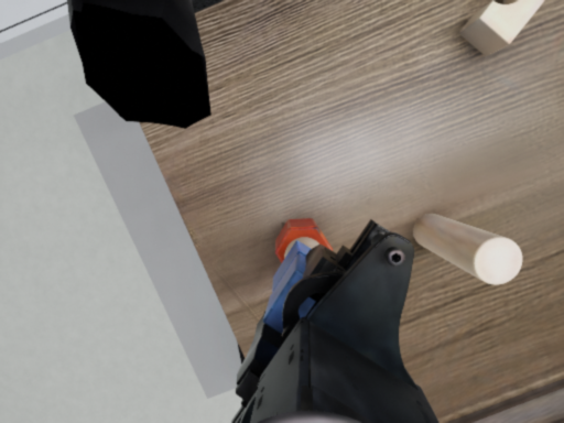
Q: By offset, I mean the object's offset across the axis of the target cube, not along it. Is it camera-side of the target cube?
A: Yes.

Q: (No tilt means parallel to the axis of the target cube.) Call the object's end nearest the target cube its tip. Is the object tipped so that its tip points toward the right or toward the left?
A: Its tip points toward the right.
